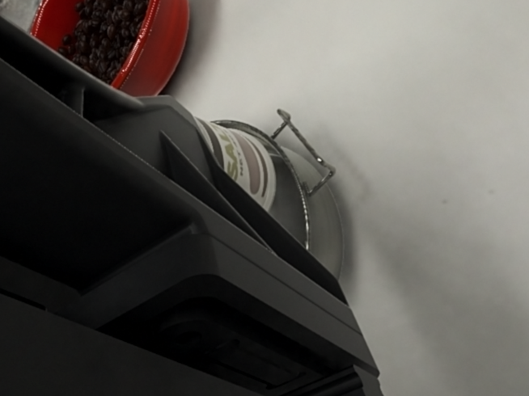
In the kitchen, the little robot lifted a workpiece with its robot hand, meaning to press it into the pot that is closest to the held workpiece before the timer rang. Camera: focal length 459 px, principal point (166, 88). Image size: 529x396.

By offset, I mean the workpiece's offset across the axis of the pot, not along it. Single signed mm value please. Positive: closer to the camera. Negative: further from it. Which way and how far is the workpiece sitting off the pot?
12.3
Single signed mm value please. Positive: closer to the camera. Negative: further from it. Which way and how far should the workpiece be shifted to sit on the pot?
-12.3
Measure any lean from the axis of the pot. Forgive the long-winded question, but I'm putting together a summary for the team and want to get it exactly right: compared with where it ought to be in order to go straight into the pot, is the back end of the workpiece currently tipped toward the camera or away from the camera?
Toward
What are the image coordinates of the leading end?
(224, 182)
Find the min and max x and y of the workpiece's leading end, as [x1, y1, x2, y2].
[177, 129, 276, 239]
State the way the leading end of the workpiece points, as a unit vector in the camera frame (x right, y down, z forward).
[0.55, 0.29, 0.79]
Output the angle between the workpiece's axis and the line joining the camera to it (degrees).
27
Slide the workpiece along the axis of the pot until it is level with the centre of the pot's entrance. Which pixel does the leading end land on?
(235, 185)
